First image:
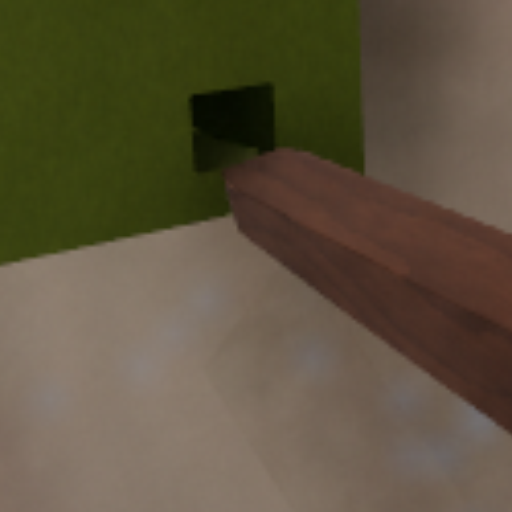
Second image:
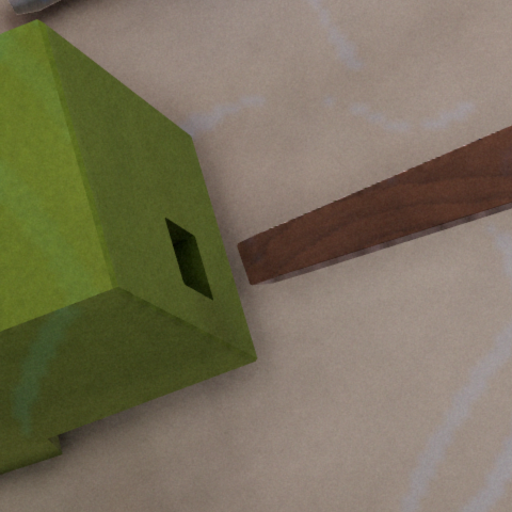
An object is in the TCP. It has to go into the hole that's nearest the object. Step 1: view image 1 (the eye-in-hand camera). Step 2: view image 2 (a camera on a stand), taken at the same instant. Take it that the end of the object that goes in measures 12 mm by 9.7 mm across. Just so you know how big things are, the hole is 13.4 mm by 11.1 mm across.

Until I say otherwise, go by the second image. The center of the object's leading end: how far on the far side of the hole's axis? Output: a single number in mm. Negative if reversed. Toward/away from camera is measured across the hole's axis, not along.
-4.3
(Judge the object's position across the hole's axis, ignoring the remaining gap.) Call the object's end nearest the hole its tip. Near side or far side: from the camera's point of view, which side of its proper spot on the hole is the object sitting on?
Near side
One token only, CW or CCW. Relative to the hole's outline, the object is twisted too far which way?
CCW
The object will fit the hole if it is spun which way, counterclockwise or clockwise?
clockwise
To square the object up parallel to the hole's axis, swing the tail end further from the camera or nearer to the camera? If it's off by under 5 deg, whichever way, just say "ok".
Further
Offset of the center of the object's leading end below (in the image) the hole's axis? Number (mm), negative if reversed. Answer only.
+4.1
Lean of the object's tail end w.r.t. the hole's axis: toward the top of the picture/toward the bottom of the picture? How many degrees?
0 deg
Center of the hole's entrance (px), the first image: (234, 127)
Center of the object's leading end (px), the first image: (255, 181)
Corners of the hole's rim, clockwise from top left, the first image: (189, 95), (272, 82), (276, 158), (194, 174)
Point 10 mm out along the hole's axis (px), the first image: (271, 139)
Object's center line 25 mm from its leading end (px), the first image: (348, 235)
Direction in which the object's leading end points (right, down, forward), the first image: [-0.55, -0.20, 0.81]
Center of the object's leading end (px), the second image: (253, 264)
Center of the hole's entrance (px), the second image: (189, 259)
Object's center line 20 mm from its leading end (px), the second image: (373, 219)
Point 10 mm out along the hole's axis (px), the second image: (249, 236)
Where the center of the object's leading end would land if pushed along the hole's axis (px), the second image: (192, 287)
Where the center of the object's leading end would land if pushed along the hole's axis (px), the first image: (219, 167)
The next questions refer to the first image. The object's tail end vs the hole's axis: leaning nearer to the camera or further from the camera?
Nearer
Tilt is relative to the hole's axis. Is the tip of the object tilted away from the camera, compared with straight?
Yes
